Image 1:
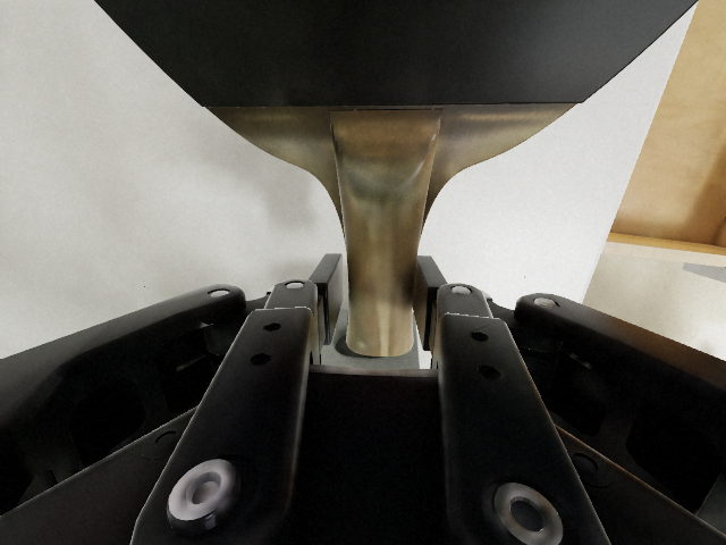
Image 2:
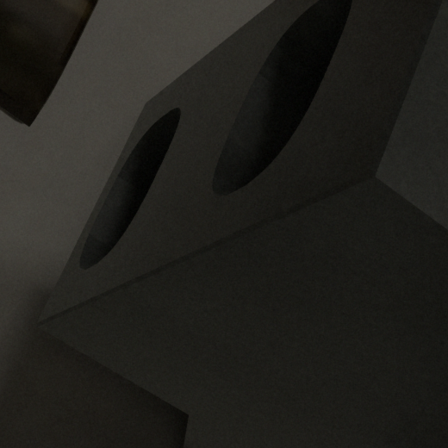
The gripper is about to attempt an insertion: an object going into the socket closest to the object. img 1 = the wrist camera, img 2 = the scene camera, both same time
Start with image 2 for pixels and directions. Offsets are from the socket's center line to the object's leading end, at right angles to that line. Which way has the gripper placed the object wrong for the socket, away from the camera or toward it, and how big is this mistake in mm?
Toward the camera, 10.3 mm.

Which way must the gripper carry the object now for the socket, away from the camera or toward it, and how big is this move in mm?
Away from the camera, 10.3 mm.
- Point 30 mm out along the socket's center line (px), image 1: (364, 306)
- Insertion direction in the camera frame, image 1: [0.00, 0.69, 0.72]
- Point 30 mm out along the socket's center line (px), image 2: (2, 105)
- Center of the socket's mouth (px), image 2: (129, 188)

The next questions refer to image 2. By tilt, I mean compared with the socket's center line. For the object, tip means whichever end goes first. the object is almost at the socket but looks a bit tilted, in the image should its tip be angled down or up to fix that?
its tip should be angled down.

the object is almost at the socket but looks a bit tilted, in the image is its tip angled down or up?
its tip is angled up.
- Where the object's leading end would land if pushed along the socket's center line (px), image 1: (377, 363)
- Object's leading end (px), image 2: (70, 51)
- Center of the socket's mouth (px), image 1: (364, 337)
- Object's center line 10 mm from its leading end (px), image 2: (21, 22)
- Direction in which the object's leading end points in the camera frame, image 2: [0.85, 0.46, 0.26]
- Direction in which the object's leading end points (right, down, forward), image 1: [0.02, 0.75, 0.66]

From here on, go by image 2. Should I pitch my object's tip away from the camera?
Yes.

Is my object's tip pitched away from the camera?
No.
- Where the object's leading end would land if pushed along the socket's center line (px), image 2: (182, 129)
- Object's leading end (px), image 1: (379, 339)

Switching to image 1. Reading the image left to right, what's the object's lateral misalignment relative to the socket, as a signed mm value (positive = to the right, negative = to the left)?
+8.1 mm

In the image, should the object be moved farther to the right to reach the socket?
No
